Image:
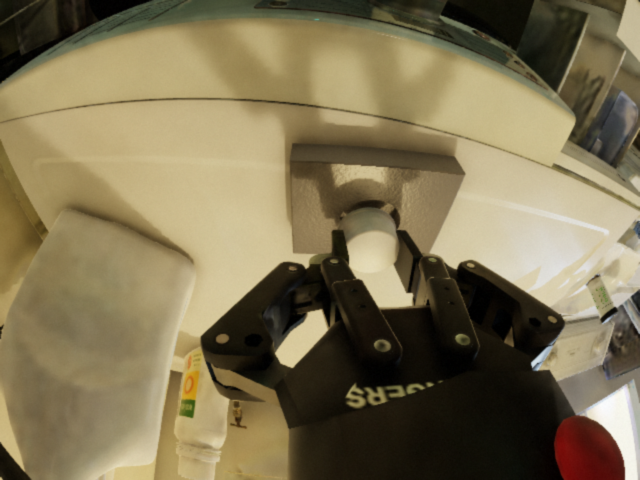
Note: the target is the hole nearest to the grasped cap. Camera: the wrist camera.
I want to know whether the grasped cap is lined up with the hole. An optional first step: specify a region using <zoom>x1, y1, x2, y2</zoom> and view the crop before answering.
<zoom>330, 140, 450, 260</zoom>
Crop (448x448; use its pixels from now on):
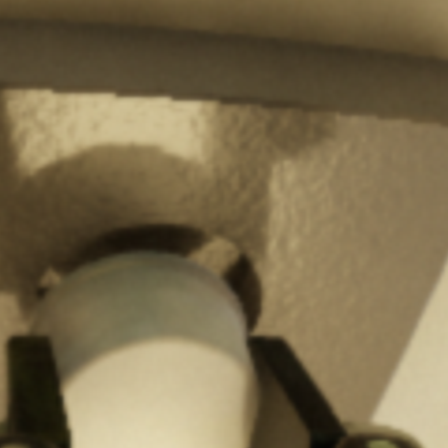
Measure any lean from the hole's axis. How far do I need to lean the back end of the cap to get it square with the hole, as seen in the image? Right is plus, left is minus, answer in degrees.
-2.7°
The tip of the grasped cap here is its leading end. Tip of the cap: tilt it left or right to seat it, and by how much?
Right by 2.7°
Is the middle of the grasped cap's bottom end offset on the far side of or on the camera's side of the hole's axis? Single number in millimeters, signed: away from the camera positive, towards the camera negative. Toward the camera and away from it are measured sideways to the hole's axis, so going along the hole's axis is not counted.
0.3
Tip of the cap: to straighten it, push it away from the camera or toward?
Toward
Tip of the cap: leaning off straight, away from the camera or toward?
Away
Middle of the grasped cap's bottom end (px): (136, 344)
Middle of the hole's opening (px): (148, 312)
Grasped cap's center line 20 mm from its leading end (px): (153, 422)
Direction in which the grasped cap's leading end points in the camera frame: [0.00, -0.63, 0.78]
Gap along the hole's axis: 6.7 mm
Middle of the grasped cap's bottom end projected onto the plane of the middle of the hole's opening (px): (132, 315)
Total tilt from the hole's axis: 9.6 degrees
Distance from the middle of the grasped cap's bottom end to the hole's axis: 2.9 mm
